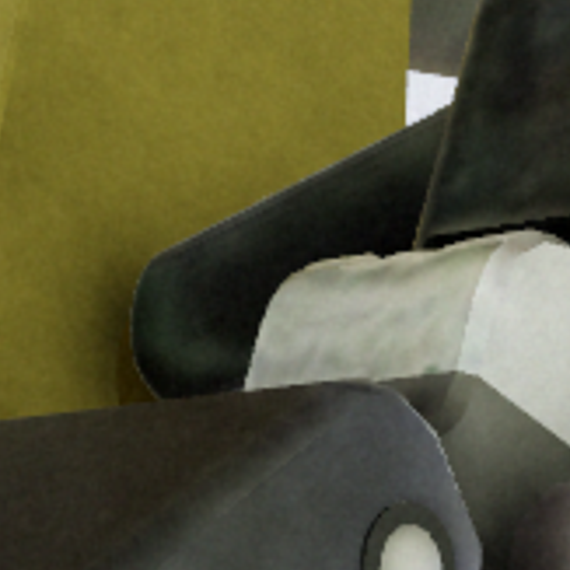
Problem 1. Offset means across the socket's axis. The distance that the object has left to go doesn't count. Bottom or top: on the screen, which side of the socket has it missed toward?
top

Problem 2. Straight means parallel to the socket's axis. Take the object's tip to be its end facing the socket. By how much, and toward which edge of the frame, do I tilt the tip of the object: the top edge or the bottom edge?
3° toward the bottom edge

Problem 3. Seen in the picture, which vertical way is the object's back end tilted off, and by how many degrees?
Down, 3°
